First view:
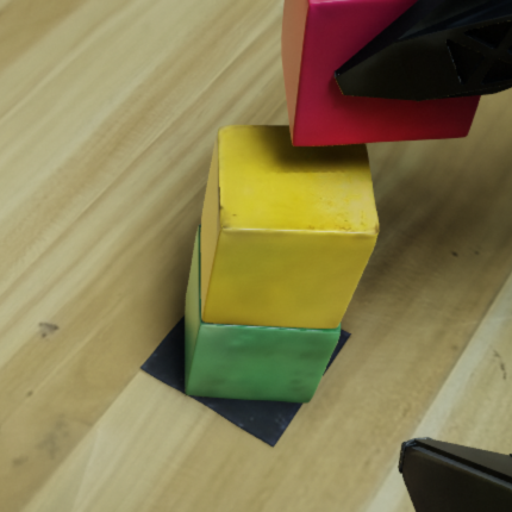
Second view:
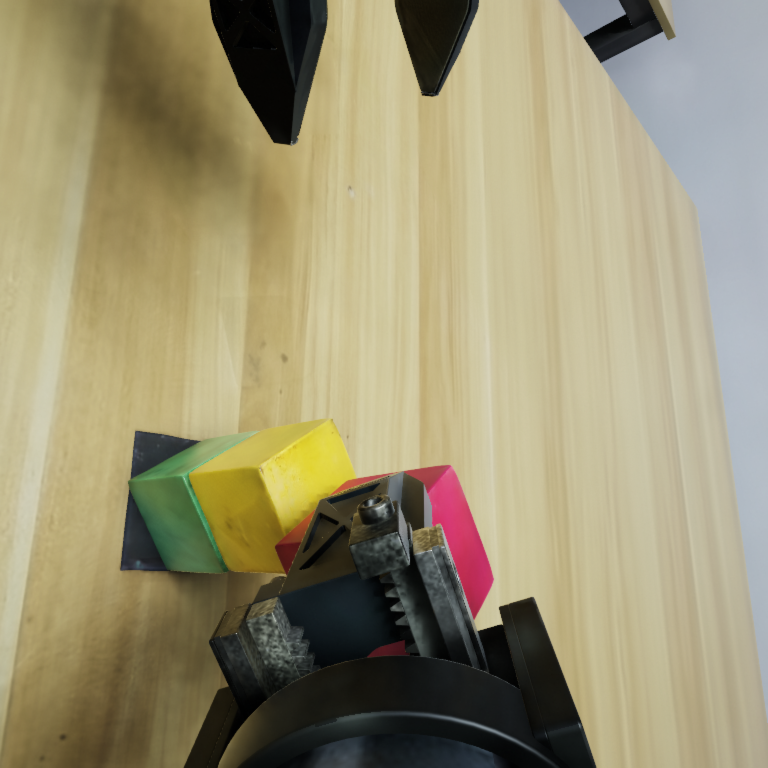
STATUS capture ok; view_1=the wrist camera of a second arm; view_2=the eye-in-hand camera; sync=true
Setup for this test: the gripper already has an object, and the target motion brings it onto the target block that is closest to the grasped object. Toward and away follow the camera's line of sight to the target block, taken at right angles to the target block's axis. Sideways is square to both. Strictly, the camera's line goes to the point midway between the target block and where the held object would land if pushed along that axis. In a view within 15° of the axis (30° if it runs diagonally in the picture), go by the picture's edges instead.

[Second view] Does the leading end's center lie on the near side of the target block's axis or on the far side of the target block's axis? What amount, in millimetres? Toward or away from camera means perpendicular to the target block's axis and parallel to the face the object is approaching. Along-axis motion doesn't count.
near side, 5.1 mm

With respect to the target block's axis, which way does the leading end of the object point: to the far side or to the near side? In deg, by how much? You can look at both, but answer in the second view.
near side, 6.0 degrees

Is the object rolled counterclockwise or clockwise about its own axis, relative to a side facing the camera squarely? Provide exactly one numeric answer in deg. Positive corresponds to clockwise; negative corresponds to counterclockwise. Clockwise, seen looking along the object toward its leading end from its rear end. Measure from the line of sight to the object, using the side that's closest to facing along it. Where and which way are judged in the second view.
-32.7

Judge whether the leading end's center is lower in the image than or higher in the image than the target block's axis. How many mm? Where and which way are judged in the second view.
lower, 23.0 mm

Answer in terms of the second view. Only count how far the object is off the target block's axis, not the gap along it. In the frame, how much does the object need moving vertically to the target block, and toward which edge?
23.0 mm, toward the top edge
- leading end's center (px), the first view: (366, 91)
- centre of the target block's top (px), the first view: (295, 174)
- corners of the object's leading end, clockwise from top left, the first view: (279, 48), (437, 36), (467, 139), (291, 149)
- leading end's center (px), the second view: (336, 566)
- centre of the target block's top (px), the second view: (319, 492)
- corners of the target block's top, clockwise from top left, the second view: (255, 466), (334, 415), (373, 513), (303, 577)
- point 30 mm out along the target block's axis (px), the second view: (388, 487)
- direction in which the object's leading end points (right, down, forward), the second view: [-0.82, 0.19, 0.54]
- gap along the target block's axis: 12.9 mm
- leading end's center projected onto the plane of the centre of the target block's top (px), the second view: (307, 565)
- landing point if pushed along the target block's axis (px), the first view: (352, 131)
